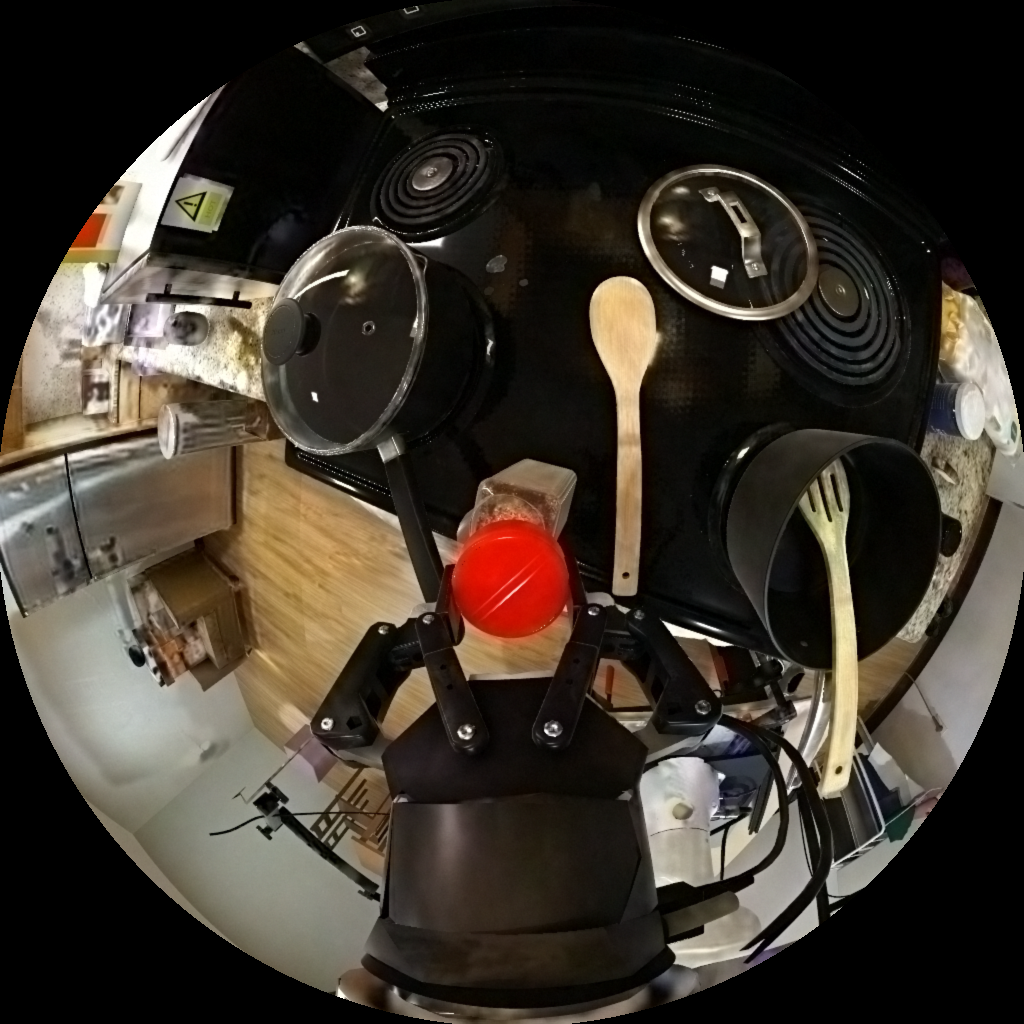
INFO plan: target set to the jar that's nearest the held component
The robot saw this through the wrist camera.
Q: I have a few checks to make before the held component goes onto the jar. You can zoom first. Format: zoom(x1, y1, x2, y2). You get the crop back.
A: zoom(350, 460, 600, 710)
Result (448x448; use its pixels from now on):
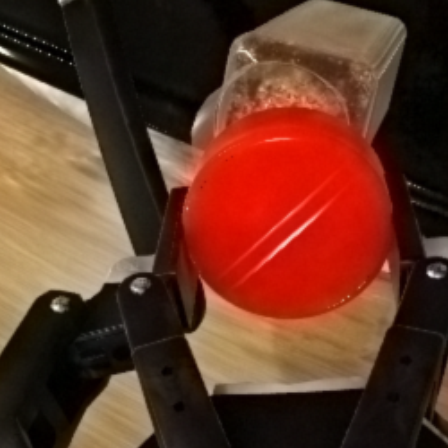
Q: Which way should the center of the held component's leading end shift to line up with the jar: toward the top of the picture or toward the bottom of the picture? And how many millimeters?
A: up, 3.3 mm
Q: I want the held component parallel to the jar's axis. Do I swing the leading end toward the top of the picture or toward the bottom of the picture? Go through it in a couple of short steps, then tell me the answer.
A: Leading end at (289, 200)
20 mm back along its center line: (287, 230)
If it were straight, that would be at (267, 232)
The difference has a component of 3.8 px toward the top of the picture
At about 3.33 px/mm, that's 3.8 / 3.33 = 1.1 mm
Its rear end leans asin(1.1 / 20) = 3° that way, so its leading end points toward the bottom of the picture
Answer: up
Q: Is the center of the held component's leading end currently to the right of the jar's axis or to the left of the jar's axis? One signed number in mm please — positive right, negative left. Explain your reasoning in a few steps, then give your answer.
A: Leading end at (289, 200), jar at (260, 153)
Gap along the axis ≈ 25.2 mm
Pushed straight on, it lands at (312, 168)
Its miss has a component of 52.6 px right
Scale that way ≈ 2.93 px/mm
Offset = 52.6 / 2.93 = 18.0 mm
Answer: +18.0
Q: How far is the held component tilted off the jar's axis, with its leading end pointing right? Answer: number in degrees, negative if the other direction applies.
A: -16
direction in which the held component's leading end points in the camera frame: [0.03, -0.22, 0.97]
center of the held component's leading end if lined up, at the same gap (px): (231, 182)
